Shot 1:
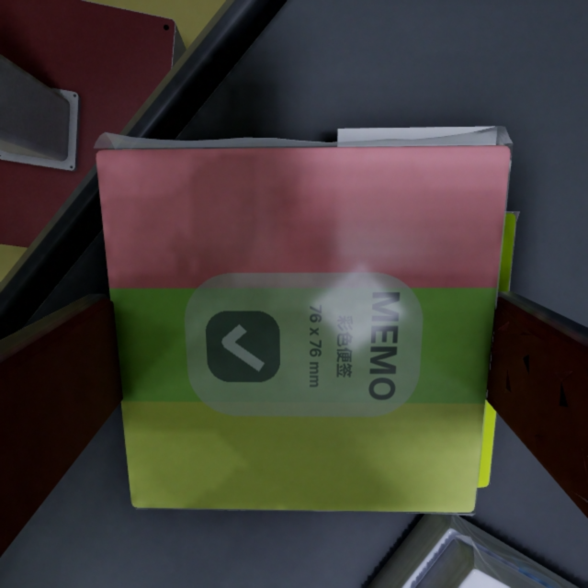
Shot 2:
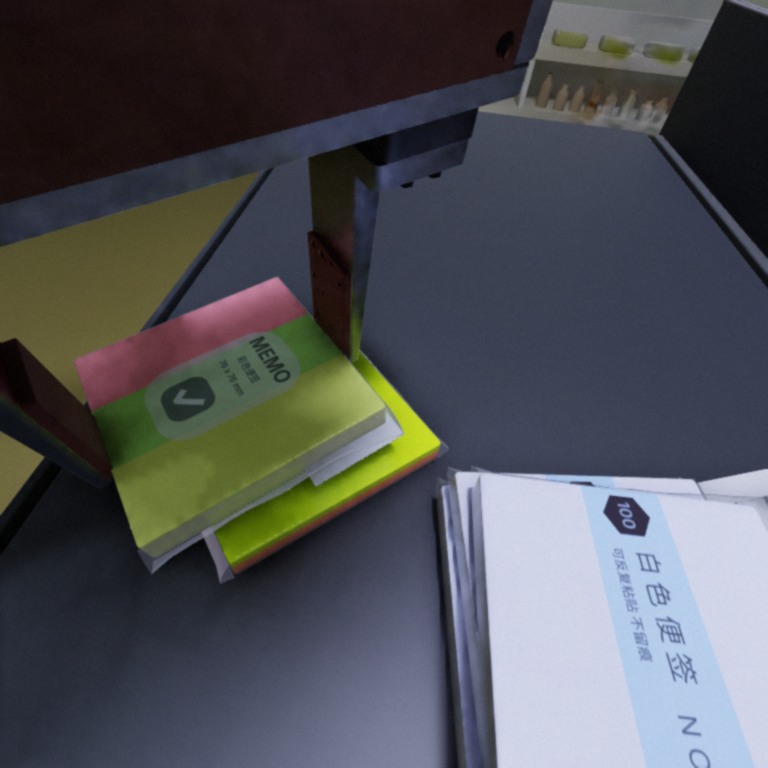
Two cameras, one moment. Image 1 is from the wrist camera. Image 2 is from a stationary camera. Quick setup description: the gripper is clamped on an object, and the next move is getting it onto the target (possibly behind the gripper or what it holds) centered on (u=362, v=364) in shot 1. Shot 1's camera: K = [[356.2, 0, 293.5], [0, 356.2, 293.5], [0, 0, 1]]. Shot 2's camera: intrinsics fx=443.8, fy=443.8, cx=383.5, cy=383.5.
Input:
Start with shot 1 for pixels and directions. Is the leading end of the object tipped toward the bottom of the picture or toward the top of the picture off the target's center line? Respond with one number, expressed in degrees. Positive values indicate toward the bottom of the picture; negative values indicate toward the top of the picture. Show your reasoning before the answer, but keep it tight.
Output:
Leading end at [303, 335]
10 mm back along its center line: [303, 350]
If it were straight, that would be at [309, 349]
The difference has a component of 0.7 px toward the bottom of the picture
At about 4.67 px/mm, that's 0.7 / 4.67 = 0.1 mm
Its tail end leans asin(0.1 / 10) = 1° that way, so its leading end points toward the top of the picture
Answer: -1

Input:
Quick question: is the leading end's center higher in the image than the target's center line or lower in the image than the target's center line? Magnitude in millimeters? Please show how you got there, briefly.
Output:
Leading end at [303, 335], target at [362, 364]
Gap along the axis ≈ 6.5 mm
Pushed straight on, it lands at [300, 328]
Its miss has a component of 38.3 px toward the top of the picture
Scale that way ≈ 3.76 px/mm
Offset = 38.3 / 3.76 = 10.2 mm
Answer: higher, 10.2 mm

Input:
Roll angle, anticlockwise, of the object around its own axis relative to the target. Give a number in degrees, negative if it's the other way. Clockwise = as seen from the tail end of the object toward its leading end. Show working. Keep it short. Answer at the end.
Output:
Across its leading end, its midline runs from [135, 335] to [476, 335]
Matched to the target, that would run from [135, 334] to [476, 336]
So it's rolled about 0°
Answer: 0

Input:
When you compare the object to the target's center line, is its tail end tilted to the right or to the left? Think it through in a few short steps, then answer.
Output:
Leading end at [303, 335]
10 mm back along its center line: [303, 350]
If it were straight, that would be at [309, 349]
The difference has a component of 5.6 px to the left
At about 4.84 px/mm, that's 5.6 / 4.84 = 1.2 mm
Its tail end leans asin(1.2 / 10) = 7° that way, so its leading end points to the right
Answer: left
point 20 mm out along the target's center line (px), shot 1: [389, 400]
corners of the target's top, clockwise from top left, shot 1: [199, 209], [521, 210], [492, 488], [213, 508]
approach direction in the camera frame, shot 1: [-0.09, -0.17, 0.98]
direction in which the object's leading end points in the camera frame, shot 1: [0.03, -0.18, 0.98]
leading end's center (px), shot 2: [234, 400]
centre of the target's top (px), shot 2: [291, 413]
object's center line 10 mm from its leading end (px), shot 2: [226, 382]
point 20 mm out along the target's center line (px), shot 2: [287, 375]
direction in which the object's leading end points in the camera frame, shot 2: [0.01, 0.61, 0.79]
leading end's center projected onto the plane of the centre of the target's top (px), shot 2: [237, 411]
